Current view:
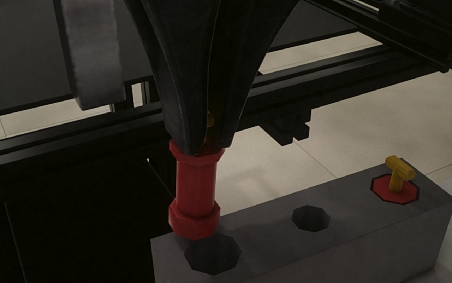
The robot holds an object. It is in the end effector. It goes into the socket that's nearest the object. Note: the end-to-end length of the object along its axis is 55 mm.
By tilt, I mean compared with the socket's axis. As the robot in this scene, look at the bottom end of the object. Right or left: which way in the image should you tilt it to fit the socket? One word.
right
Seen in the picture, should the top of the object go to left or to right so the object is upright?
left
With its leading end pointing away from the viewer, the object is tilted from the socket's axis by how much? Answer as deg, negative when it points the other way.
-1
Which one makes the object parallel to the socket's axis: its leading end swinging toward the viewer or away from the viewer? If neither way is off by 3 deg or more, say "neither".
neither
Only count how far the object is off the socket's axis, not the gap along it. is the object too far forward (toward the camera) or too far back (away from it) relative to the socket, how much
too far back, 10.9 mm
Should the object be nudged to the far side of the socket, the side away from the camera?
No
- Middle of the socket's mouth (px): (212, 252)
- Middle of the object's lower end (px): (194, 224)
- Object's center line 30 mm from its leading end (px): (196, 164)
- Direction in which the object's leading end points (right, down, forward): [-0.07, 0.84, 0.53]
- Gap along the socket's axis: 0.0052 m
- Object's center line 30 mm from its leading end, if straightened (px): (191, 165)
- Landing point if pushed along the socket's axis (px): (194, 233)
